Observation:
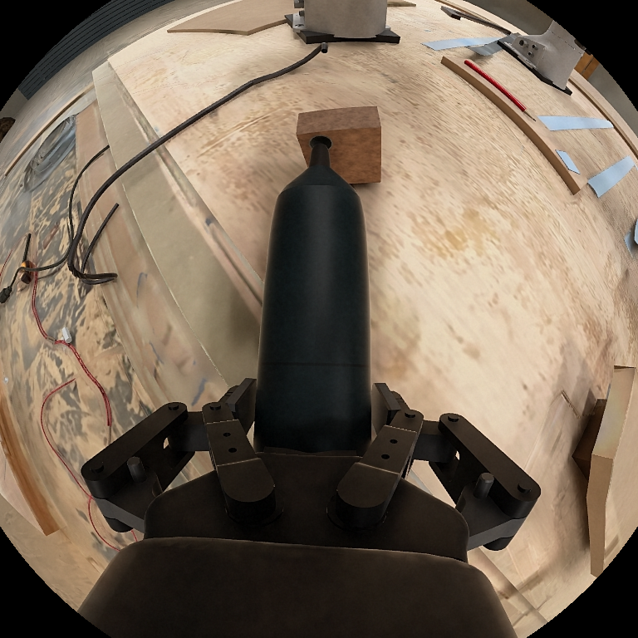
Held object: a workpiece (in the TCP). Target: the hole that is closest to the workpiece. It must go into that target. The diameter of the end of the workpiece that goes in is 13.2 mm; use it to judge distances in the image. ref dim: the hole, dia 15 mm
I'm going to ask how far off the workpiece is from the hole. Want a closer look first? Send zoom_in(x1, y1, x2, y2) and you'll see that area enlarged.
zoom_in(270, 120, 370, 220)
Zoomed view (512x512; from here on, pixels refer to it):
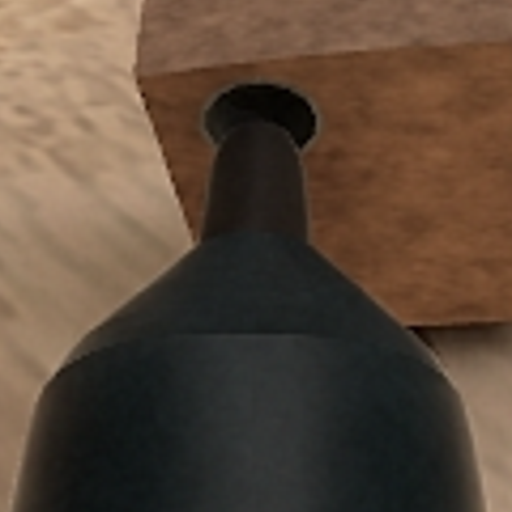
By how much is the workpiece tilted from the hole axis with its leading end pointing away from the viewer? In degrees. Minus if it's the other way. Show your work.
If it were straight, the workpiece would be seen about 43° from end-on
It's seen about 39° from end-on
Its tail end leans 43 - 39 = 4° toward the viewer, so its leading end points away from the viewer
=> +4
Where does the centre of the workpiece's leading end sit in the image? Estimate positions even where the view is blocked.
[258, 147]
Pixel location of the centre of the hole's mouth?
[260, 122]
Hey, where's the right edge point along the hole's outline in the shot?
[316, 125]
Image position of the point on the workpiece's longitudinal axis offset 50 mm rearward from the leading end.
[249, 416]
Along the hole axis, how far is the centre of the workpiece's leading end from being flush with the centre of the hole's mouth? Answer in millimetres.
3.4 mm
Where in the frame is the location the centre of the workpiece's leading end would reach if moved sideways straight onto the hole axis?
[260, 138]
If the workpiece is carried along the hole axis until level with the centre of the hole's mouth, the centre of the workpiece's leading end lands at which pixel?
[258, 131]
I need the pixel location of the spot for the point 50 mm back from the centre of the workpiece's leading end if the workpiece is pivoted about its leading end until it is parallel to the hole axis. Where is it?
[248, 434]
